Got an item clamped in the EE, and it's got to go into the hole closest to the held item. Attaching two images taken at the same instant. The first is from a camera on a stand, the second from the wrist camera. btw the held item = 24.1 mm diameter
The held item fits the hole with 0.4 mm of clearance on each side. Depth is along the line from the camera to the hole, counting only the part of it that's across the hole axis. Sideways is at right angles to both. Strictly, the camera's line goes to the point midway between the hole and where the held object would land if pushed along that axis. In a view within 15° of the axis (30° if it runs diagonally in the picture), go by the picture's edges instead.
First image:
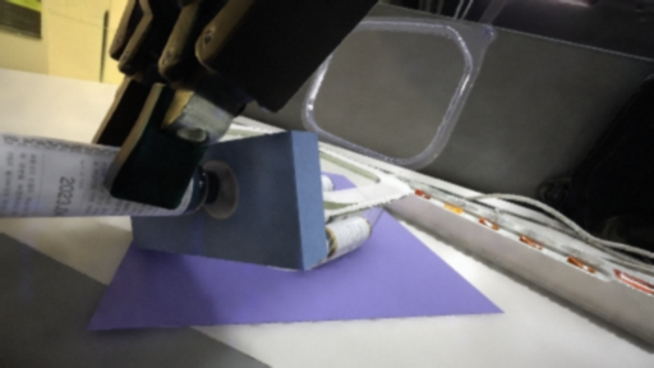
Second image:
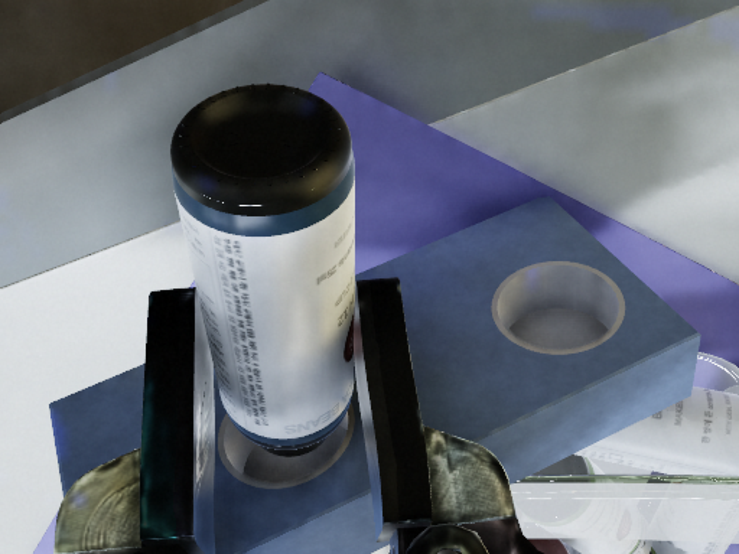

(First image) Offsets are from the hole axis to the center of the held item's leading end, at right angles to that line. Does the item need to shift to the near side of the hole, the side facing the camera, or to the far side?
near
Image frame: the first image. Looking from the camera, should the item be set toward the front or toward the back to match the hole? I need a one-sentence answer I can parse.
It should be set toward the front.
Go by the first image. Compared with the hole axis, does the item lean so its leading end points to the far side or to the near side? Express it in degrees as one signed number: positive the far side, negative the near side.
-7
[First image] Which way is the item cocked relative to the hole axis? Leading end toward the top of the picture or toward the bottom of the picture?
down
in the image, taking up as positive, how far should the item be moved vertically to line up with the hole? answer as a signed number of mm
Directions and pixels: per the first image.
-1.3 mm
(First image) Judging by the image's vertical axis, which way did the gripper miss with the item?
Up
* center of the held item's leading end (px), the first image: [209, 187]
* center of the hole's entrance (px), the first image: [217, 189]
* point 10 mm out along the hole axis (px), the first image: [198, 192]
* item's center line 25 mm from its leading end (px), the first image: [148, 183]
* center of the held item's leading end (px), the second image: [291, 419]
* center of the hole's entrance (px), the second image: [285, 427]
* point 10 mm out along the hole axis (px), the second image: [273, 395]
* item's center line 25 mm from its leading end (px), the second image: [283, 342]
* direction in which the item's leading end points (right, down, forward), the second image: [-0.02, 0.65, 0.76]
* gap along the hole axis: 3.0 mm
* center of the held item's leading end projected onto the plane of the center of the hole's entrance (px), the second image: [294, 428]
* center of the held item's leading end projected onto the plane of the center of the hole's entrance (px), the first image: [215, 186]
